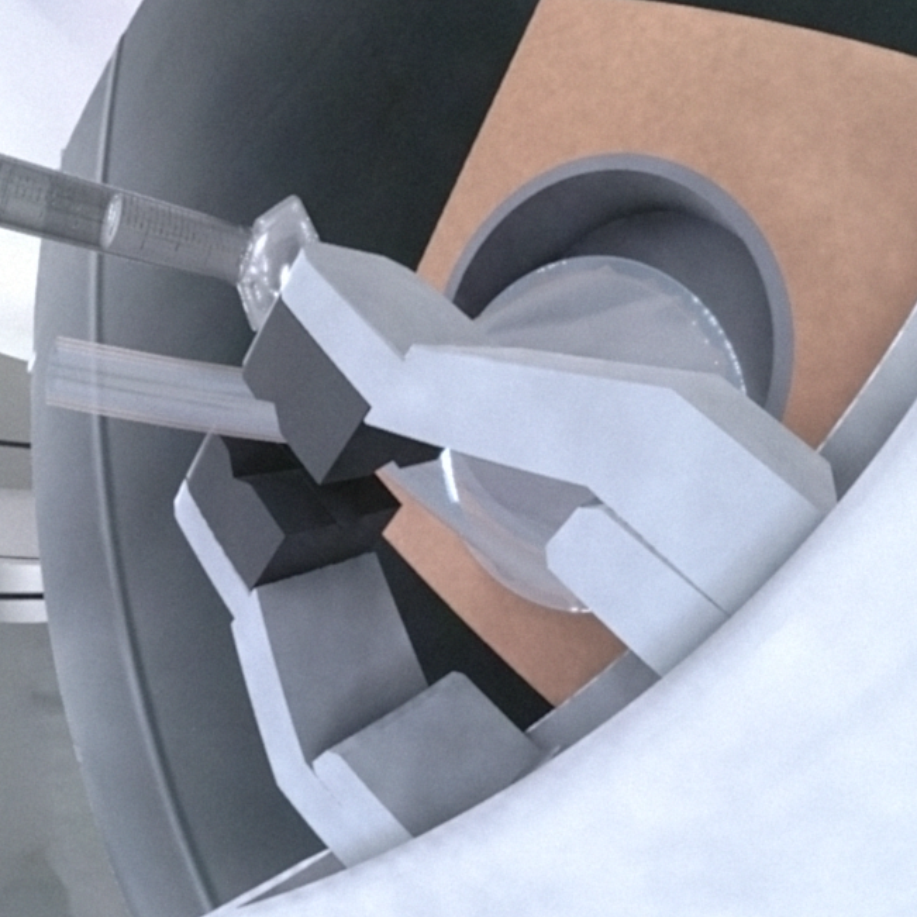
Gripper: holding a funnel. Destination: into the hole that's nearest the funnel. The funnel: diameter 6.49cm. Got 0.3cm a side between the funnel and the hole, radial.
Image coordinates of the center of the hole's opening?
(584, 351)
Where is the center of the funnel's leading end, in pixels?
(571, 433)
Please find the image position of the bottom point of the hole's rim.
(563, 538)
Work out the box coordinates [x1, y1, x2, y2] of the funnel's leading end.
[438, 256, 749, 611]
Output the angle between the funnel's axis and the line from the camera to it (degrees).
31°
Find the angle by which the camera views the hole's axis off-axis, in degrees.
29°
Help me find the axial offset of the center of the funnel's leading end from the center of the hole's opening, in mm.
3.6 mm
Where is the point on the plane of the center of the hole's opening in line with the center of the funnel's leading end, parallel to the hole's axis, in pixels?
(581, 433)
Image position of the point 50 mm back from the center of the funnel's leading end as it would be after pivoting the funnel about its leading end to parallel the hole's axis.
(353, 433)
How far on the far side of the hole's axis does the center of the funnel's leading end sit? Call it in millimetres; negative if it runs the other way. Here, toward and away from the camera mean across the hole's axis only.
-1.0
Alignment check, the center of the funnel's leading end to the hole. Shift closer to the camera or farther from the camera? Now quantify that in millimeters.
farther, 1.0 mm
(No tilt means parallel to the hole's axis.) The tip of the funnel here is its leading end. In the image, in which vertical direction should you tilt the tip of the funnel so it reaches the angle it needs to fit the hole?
Up
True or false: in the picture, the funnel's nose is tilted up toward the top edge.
False
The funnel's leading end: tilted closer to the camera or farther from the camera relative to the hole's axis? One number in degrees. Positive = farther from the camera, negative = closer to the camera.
-2
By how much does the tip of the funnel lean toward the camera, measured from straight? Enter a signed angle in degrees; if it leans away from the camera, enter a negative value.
2°
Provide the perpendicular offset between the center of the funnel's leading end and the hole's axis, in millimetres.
15.2 mm
